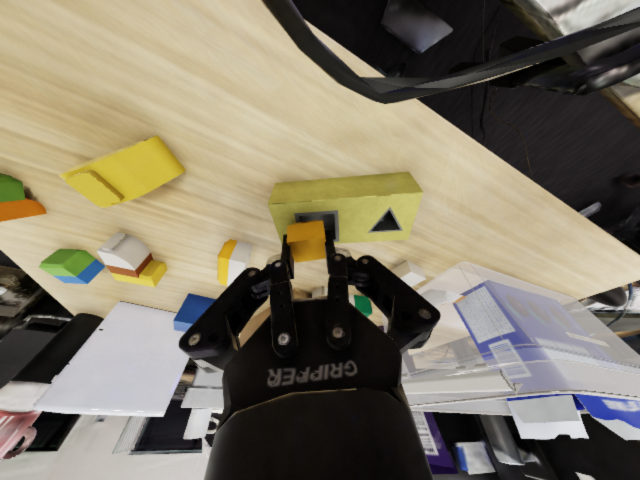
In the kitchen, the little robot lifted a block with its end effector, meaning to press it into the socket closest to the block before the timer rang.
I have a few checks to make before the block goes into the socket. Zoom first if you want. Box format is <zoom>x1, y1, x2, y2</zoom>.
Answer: <zoom>260, 180, 360, 280</zoom>
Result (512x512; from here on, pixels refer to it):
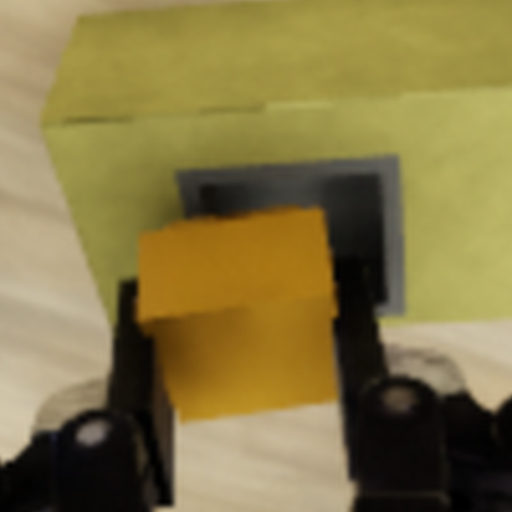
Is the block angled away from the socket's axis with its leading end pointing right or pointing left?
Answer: Left
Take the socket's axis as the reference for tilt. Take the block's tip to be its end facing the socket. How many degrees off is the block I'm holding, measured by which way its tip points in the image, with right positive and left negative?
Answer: -7°
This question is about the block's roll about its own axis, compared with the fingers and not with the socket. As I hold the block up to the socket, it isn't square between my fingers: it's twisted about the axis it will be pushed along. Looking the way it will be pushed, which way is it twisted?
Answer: Counterclockwise
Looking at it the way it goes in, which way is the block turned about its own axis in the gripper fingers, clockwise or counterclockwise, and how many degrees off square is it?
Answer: 4° counterclockwise
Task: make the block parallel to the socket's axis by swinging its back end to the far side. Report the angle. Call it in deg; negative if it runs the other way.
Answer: -6
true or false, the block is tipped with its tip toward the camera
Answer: true
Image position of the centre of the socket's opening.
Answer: [298, 248]
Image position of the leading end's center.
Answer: [244, 260]
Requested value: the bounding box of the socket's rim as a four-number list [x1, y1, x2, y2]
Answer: [197, 172, 388, 313]
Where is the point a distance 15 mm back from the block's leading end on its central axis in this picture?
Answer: [248, 323]
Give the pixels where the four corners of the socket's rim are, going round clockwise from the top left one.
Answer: [197, 185], [380, 172], [388, 303], [226, 313]
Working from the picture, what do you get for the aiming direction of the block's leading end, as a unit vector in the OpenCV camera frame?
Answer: [-0.09, -0.78, 0.62]
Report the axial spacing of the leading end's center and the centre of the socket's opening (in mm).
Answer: 2.9
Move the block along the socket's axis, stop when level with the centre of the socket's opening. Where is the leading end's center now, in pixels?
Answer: [245, 250]
